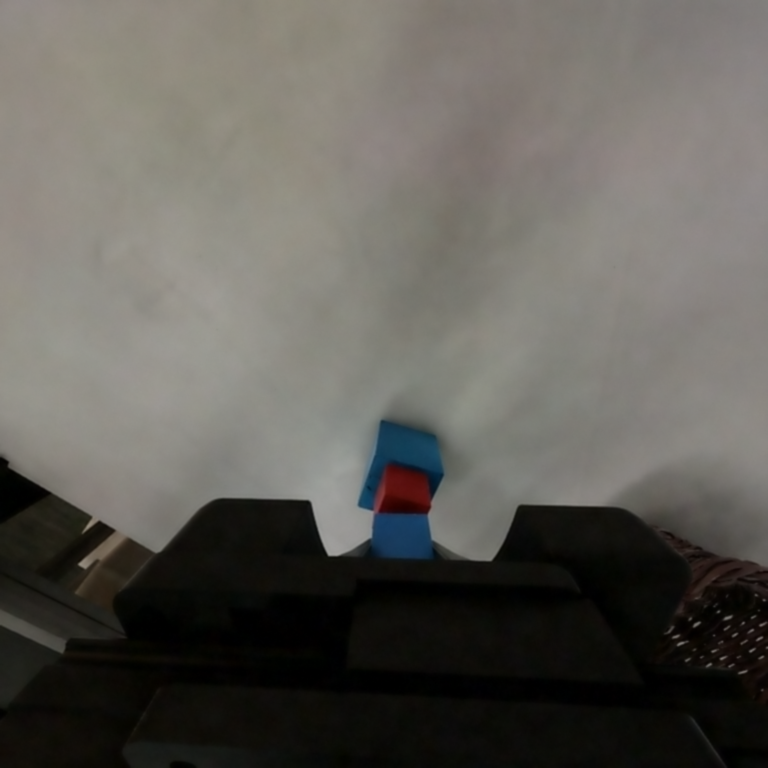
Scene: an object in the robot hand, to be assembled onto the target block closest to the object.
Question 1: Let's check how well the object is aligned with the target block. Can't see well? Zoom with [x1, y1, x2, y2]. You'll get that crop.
[350, 460, 480, 590]
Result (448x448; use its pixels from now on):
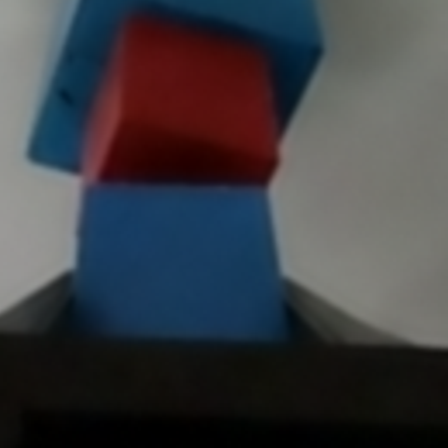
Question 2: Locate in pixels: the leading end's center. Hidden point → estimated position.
(174, 258)
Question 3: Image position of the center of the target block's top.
(175, 202)
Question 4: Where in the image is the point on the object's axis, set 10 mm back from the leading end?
(175, 310)
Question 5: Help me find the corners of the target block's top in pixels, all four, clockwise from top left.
(120, 116), (283, 161), (226, 282), (72, 241)
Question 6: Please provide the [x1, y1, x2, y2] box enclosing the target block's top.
[72, 116, 283, 282]
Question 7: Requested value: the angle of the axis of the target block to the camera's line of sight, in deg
47 degrees
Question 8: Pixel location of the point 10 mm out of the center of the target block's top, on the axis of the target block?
(174, 253)
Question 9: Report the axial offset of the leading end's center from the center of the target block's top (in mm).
11 mm
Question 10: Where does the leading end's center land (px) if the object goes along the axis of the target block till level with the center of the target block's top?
(175, 203)
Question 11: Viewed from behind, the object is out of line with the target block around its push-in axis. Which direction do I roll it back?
Clockwise
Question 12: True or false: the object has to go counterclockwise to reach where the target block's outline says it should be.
False.
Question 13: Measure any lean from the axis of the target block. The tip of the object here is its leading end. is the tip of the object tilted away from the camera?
yes
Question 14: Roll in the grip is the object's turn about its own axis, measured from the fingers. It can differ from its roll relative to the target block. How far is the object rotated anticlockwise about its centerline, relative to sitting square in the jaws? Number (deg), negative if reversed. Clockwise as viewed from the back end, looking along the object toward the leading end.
1
